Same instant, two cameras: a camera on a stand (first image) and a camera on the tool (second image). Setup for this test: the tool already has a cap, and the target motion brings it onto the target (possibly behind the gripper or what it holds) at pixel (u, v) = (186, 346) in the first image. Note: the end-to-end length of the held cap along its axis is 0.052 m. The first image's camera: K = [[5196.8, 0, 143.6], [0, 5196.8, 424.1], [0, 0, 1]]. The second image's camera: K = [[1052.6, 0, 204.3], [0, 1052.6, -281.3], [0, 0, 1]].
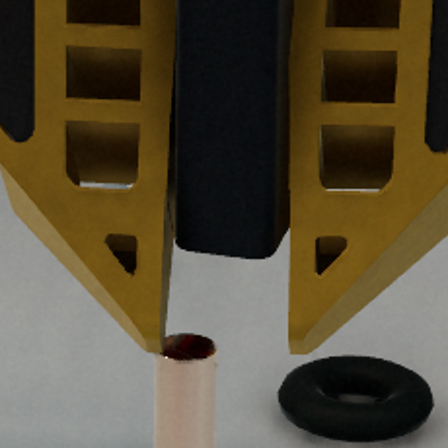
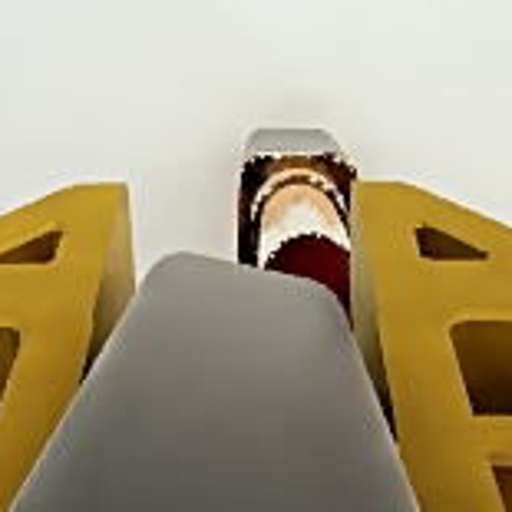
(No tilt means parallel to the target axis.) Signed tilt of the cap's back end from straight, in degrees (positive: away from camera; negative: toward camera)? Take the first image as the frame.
-2°
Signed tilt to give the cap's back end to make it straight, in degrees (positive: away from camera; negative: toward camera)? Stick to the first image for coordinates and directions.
+2°
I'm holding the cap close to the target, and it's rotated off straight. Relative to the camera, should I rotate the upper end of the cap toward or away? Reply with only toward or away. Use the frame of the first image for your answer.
away
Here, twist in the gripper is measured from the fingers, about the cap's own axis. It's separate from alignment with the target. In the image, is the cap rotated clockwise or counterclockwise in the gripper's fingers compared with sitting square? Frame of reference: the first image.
clockwise
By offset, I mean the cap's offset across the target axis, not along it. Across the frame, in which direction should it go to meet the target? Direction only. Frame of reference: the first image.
left
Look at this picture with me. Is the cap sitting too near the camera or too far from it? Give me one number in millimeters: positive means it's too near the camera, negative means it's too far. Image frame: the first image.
-2.0 mm
